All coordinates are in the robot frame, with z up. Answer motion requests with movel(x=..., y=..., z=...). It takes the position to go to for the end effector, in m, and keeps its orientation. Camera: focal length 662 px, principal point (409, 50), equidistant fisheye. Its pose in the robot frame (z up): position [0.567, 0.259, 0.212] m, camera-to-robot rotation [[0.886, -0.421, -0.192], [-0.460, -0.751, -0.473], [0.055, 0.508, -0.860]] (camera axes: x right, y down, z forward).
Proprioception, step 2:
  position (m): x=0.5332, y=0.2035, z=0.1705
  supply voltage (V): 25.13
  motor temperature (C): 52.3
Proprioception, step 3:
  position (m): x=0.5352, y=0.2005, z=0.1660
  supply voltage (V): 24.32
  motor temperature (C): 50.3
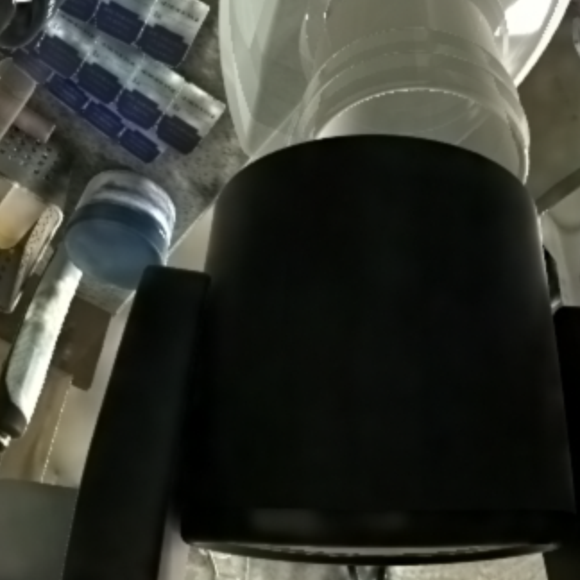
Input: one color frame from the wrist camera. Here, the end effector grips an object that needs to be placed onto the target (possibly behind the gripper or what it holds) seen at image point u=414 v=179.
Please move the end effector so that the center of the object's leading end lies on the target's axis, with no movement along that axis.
movel(x=0.5391, y=0.1951, z=0.1660)
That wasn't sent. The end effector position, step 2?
x=0.5332, y=0.2035, z=0.1705
